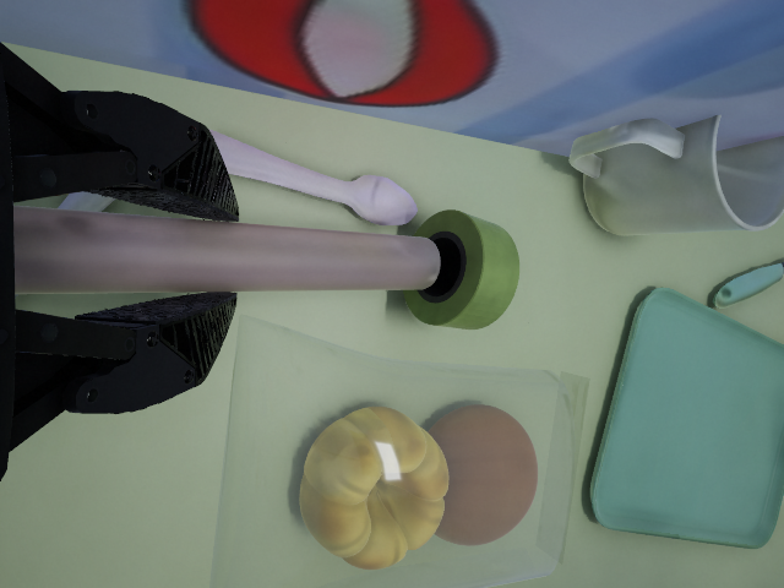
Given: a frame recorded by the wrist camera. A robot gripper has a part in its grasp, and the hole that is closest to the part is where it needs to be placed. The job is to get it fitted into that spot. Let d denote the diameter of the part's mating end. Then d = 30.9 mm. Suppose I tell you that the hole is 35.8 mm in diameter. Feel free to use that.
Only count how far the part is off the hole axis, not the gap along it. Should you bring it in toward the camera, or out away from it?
In toward the camera

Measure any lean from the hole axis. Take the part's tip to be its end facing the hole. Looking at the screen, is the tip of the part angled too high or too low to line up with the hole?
Too high

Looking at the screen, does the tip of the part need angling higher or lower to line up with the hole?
Lower

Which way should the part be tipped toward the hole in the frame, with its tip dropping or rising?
dropping
